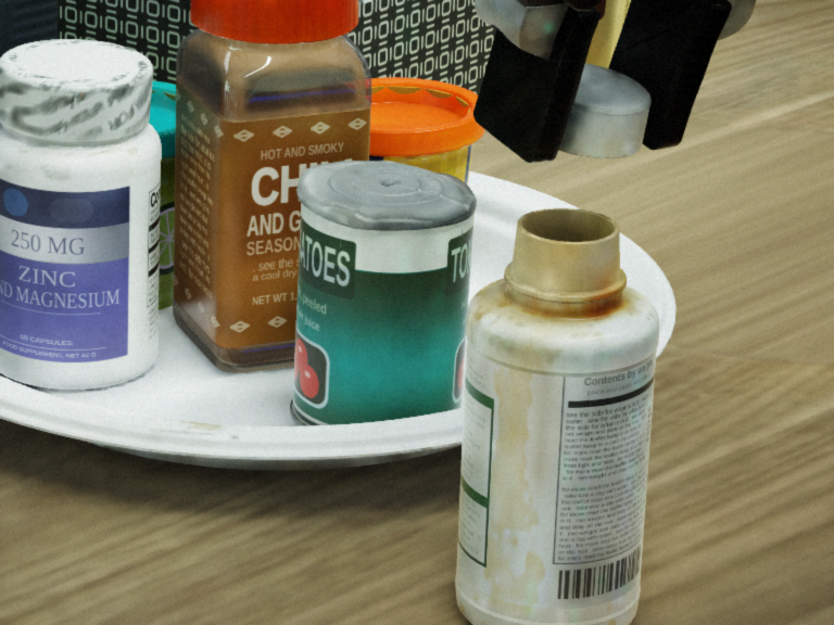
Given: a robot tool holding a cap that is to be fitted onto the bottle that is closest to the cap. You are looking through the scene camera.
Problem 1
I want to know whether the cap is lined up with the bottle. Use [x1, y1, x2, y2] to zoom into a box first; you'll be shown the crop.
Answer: [420, 30, 690, 300]
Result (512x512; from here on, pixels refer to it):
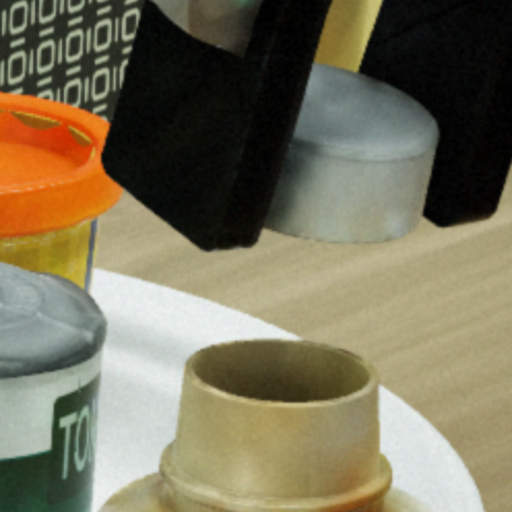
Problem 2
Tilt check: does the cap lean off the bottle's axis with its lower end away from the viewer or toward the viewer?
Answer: Away
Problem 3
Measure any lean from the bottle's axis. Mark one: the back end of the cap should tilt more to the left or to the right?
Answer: left
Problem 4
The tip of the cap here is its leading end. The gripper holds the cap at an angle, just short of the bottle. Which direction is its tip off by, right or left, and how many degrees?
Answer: Left, 10 degrees
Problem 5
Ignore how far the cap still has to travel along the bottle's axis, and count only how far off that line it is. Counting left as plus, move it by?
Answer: 1 mm
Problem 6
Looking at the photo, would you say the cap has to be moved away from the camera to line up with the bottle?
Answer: No
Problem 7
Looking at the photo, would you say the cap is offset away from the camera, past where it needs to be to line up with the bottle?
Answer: Yes
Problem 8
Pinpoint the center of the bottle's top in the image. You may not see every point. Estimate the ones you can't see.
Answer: x=281, y=370
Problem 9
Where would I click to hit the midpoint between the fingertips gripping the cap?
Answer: x=293, y=207
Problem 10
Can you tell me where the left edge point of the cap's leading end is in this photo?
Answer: x=181, y=168
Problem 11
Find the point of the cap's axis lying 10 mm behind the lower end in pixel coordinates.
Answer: x=320, y=115
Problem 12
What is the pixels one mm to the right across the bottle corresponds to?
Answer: 8.8
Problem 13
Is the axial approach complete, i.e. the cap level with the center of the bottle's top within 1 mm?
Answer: No
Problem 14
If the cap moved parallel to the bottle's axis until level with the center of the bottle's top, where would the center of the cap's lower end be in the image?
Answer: x=290, y=344
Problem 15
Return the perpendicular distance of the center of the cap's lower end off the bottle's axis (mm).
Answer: 9
